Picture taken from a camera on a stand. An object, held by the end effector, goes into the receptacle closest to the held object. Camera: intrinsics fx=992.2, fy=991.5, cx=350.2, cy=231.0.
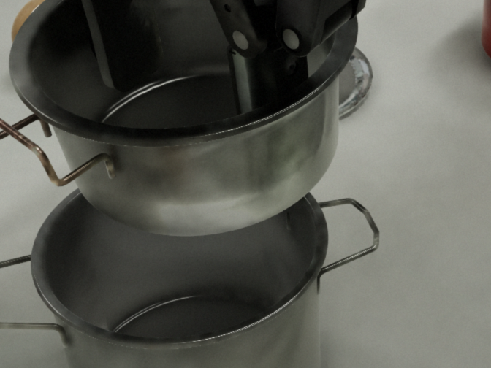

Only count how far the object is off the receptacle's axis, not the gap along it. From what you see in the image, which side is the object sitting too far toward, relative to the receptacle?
The right
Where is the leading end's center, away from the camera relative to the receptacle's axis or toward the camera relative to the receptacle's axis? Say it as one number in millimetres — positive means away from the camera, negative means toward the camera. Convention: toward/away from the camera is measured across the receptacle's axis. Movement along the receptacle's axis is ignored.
+13.6
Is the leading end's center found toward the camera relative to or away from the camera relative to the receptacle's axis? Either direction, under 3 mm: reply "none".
away
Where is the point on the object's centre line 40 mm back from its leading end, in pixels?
(187, 45)
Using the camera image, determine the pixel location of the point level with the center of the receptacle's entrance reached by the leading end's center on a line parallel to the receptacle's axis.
(214, 207)
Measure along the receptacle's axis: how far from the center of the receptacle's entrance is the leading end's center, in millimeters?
24.4 mm
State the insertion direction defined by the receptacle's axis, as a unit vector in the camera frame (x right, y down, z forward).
[0.00, 0.76, 0.65]
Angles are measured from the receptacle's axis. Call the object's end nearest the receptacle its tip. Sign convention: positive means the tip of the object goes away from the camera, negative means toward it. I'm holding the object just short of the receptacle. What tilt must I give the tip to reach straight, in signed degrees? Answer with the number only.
-4
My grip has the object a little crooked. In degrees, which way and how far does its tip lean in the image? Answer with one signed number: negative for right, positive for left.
-4°
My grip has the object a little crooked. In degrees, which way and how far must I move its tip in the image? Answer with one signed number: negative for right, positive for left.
4°
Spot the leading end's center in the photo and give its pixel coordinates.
(207, 149)
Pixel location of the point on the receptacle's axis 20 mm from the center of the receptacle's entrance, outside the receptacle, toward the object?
(174, 189)
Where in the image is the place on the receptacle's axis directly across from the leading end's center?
(172, 178)
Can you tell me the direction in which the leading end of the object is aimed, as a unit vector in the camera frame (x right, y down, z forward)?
[0.05, 0.71, 0.70]
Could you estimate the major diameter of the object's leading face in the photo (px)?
258 px
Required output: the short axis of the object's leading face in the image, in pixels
162 px
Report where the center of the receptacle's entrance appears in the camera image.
(181, 237)
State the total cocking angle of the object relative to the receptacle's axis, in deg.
5°
